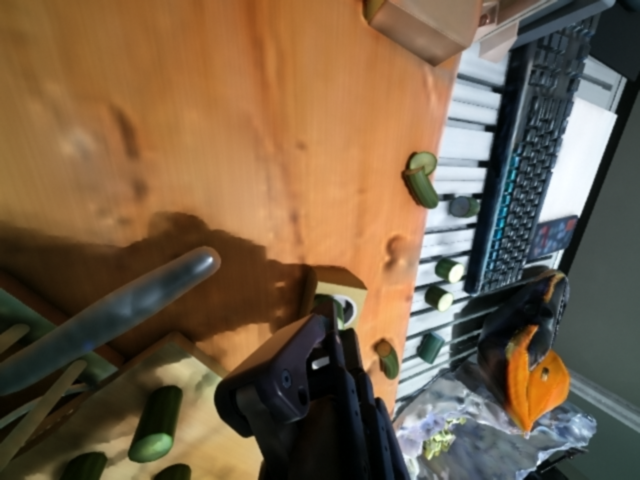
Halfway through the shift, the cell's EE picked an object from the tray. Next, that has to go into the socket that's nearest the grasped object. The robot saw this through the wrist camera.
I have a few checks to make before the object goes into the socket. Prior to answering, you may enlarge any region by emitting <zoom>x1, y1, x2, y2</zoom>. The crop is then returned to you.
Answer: <zoom>290, 260, 390, 360</zoom>
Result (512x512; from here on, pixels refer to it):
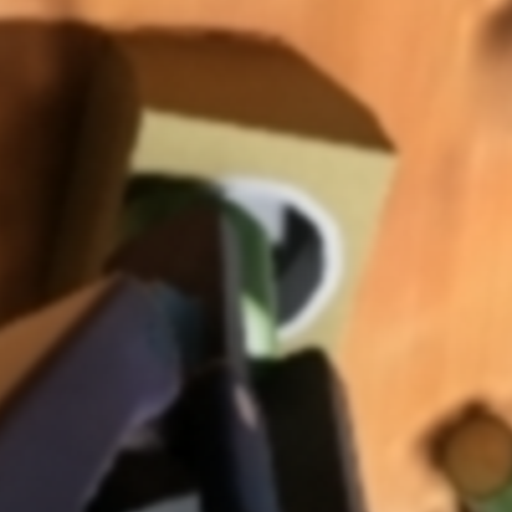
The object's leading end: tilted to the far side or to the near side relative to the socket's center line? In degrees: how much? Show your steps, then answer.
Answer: Leading end at (188, 258)
10 mm back along its center line: (186, 294)
If it were straight, that would be at (194, 290)
The difference has a component of 1.9 px to the far side
At about 4.93 px/mm, that's 1.9 / 4.93 = 0.4 mm
Its tail end leans asin(0.4 / 10) = 2° that way, so its leading end points to the near side
So: 2° to the near side
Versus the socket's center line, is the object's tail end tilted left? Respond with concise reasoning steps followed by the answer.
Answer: Leading end at (188, 258)
10 mm back along its center line: (186, 294)
If it were straight, that would be at (194, 290)
The difference has a component of 8.8 px left
At about 5.69 px/mm, that's 8.8 / 5.69 = 1.5 mm
Its tail end leans asin(1.5 / 10) = 9° that way, so its leading end points right
So: yes
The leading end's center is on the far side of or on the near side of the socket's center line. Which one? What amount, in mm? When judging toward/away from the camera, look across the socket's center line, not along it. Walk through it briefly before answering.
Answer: Leading end at (188, 258), socket at (241, 267)
Gap along the axis ≈ 3.7 mm
Pushed straight in, it lands at (185, 246)
Its miss has a component of 33.3 px to the near side
Scale that way ≈ 4.62 px/mm
Offset = 33.3 / 4.62 = 7.2 mm
So: 7.2 mm to the near side
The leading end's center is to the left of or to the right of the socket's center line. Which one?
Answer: left
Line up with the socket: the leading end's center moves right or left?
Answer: right
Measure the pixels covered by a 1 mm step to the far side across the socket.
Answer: 4.6
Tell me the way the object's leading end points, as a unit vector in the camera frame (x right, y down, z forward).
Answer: [0.06, -0.32, 0.94]
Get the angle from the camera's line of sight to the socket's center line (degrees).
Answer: 35
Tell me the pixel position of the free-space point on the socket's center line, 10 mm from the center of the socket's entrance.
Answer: (250, 299)
